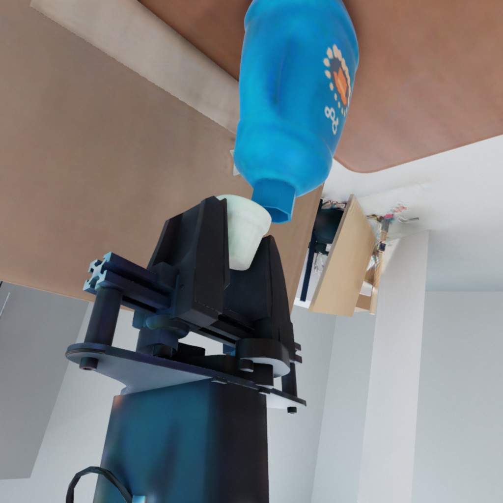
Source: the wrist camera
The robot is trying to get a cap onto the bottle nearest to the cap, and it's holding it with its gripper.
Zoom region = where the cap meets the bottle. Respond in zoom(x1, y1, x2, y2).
zoom(140, 100, 320, 280)
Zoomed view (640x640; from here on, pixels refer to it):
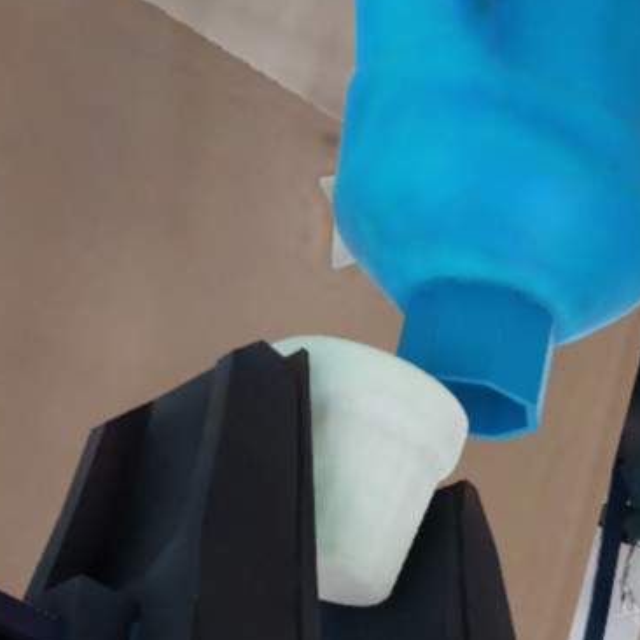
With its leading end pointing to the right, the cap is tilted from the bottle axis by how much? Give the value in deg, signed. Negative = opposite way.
6
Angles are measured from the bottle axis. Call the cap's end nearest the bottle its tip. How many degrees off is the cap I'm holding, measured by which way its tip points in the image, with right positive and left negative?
6°
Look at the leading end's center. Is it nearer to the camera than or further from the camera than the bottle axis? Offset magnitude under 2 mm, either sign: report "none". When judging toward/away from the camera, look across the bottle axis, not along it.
nearer
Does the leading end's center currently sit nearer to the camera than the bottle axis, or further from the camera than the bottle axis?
nearer
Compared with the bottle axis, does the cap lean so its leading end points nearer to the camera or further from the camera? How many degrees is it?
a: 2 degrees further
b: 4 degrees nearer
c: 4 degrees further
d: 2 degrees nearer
a
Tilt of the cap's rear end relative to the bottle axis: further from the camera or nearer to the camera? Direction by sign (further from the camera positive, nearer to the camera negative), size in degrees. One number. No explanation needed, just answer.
-2
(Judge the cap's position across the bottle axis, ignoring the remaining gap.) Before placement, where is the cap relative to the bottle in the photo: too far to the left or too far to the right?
It's too far to the left.
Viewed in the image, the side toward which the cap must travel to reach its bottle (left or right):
Right
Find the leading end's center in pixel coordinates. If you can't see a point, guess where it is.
[366, 391]
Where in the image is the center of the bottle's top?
[464, 408]
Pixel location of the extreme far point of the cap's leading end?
[361, 431]
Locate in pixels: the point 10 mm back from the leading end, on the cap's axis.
[339, 465]
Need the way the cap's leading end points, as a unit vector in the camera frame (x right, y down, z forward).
[0.31, -0.90, 0.30]
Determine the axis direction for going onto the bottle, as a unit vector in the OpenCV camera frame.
[0.20, -0.94, 0.27]
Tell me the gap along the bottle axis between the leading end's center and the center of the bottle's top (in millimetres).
5.7
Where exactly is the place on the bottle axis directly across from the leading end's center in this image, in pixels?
[456, 448]
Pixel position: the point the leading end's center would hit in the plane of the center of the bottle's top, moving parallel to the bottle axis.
[376, 347]
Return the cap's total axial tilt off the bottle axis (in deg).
6
